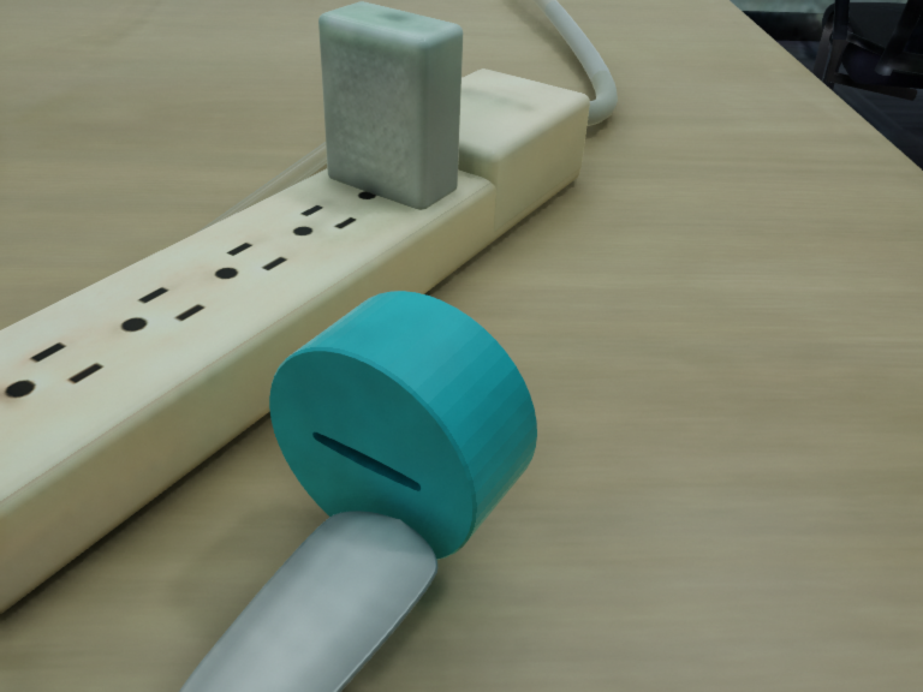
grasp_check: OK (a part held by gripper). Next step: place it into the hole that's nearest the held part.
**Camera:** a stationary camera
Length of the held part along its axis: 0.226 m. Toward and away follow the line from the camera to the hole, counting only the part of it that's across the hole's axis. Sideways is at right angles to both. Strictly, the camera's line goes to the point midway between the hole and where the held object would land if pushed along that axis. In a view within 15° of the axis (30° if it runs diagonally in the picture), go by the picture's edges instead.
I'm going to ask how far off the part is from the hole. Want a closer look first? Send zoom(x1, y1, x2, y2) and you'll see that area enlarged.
zoom(250, 372, 570, 692)
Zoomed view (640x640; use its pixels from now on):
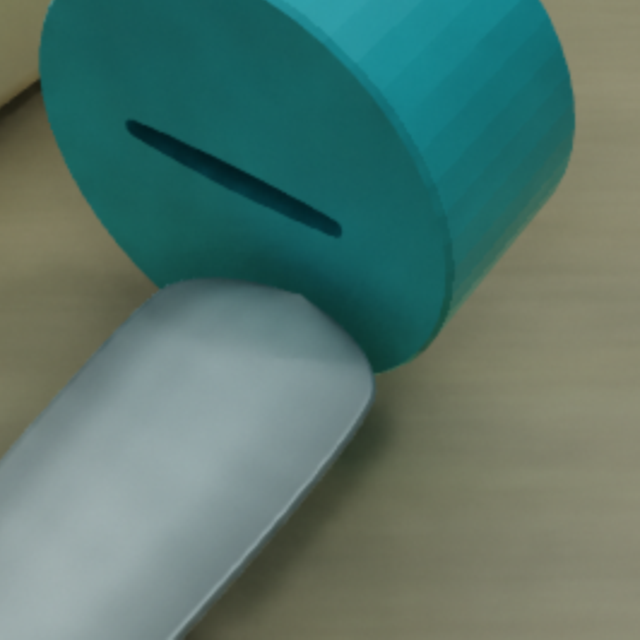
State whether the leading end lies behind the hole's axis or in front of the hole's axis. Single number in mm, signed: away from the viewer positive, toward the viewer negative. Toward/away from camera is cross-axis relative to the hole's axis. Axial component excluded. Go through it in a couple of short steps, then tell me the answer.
Leading end at [303, 301], hole at [230, 177]
Gap along the axis ≈ 2.0 mm
Pushed straight in, it lands at [316, 287]
Its miss has a component of 16.5 px away from the viewer
Scale that way ≈ 6.48 px/mm
Offset = 16.5 / 6.48 = 2.5 mm
Answer: 2.5
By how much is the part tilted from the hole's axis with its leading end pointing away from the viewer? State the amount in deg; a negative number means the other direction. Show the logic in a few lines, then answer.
Leading end at [303, 301]
20 mm back along its center line: [157, 473]
If it were straight, that would be at [153, 463]
The difference has a component of 4.1 px away from the viewer
At about 5.84 px/mm, that's 4.1 / 5.84 = 0.7 mm
Its tail end leans asin(0.7 / 20) = 2° that way, so its leading end points toward the viewer
Answer: -2
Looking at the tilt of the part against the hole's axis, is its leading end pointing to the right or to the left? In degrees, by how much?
left, 2°
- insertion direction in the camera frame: [0.53, -0.48, 0.69]
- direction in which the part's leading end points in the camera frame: [0.52, -0.53, 0.67]
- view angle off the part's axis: 60°
